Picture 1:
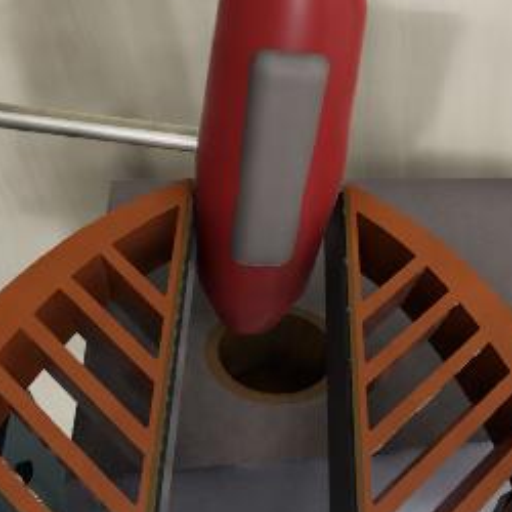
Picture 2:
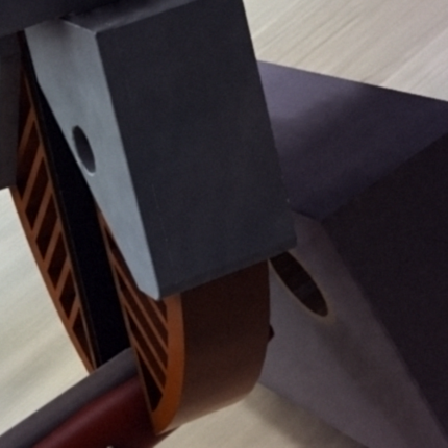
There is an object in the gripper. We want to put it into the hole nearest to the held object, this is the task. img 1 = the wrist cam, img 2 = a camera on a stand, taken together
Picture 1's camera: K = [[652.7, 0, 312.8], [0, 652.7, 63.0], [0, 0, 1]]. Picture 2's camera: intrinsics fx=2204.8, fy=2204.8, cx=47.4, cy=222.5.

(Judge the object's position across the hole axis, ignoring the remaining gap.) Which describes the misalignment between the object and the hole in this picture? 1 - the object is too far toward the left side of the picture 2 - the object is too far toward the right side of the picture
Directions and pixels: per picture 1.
1
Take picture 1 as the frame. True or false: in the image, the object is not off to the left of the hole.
False
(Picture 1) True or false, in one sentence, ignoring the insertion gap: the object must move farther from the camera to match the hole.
True, it must move farther from the camera.
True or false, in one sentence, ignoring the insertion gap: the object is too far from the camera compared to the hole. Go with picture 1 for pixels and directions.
False, it is not too far from the camera.
